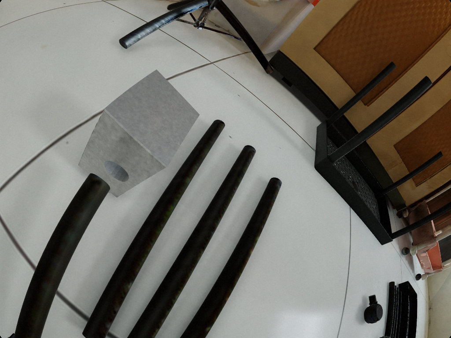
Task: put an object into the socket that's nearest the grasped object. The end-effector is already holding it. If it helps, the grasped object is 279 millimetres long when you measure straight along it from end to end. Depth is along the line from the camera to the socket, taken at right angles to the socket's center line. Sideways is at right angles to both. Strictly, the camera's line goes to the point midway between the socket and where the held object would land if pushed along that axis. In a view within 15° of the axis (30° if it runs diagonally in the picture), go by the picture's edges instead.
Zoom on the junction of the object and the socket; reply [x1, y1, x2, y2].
[0, 120, 160, 280]
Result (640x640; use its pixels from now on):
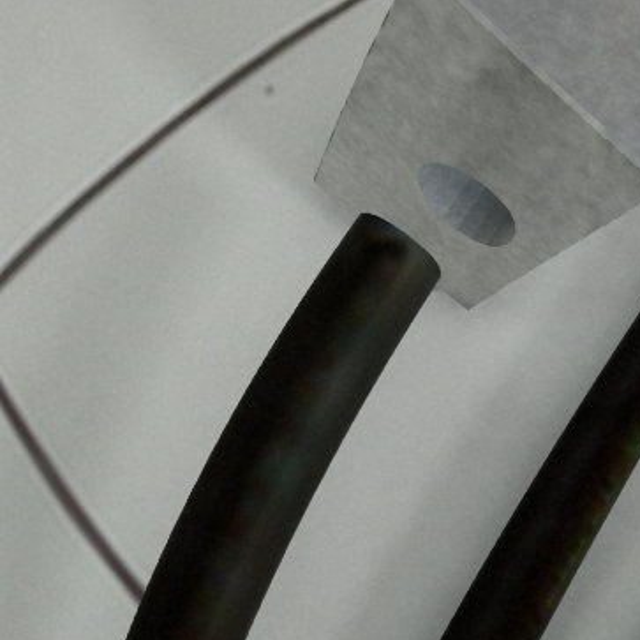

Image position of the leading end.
(400, 247)

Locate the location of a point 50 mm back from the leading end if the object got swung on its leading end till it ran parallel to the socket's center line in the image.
(242, 507)

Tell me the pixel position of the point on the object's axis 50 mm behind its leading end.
(247, 507)

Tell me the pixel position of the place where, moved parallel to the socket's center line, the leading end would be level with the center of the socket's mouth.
(450, 179)

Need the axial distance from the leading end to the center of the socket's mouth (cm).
1.57 cm

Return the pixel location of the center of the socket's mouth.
(466, 206)

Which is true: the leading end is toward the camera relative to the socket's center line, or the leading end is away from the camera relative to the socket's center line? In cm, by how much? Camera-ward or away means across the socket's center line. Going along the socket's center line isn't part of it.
toward, 0.42 cm

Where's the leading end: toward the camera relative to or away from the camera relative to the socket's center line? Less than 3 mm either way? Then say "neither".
toward

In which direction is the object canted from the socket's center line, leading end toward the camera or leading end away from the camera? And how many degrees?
toward, 5°

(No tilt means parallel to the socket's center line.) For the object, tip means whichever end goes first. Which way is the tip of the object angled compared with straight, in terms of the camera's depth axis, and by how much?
Toward the camera, 5°
